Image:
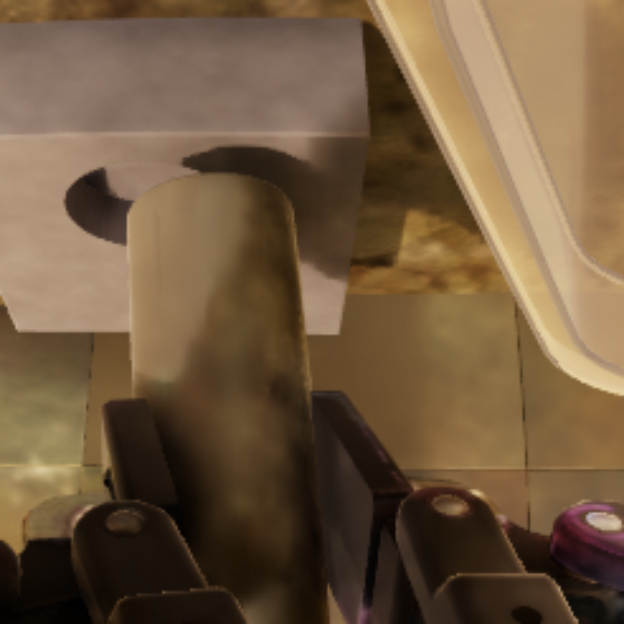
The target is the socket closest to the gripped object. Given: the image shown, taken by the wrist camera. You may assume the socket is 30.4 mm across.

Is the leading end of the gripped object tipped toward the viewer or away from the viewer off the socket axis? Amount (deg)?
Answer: 0°
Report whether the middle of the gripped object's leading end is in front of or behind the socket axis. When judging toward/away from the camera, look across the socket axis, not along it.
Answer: in front
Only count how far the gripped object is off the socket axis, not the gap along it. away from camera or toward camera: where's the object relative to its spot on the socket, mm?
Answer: toward camera, 11.2 mm
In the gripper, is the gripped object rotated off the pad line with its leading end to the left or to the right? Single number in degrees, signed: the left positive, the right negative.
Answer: -2
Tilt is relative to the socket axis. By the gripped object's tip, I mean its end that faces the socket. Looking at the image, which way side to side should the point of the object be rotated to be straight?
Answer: Right
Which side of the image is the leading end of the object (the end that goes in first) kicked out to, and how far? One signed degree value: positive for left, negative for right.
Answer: 5°
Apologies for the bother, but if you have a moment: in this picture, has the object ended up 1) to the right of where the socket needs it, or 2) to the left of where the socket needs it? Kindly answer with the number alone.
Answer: 1
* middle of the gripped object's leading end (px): [209, 214]
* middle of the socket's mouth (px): [149, 207]
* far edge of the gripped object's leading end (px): [206, 254]
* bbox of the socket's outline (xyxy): [64, 161, 235, 248]
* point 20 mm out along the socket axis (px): [144, 308]
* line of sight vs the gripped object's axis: 59°
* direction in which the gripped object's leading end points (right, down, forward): [-0.01, -0.94, 0.34]
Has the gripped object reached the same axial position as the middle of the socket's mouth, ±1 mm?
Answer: no
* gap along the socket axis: 7.5 mm
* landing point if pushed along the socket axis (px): [210, 176]
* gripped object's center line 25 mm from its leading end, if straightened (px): [206, 352]
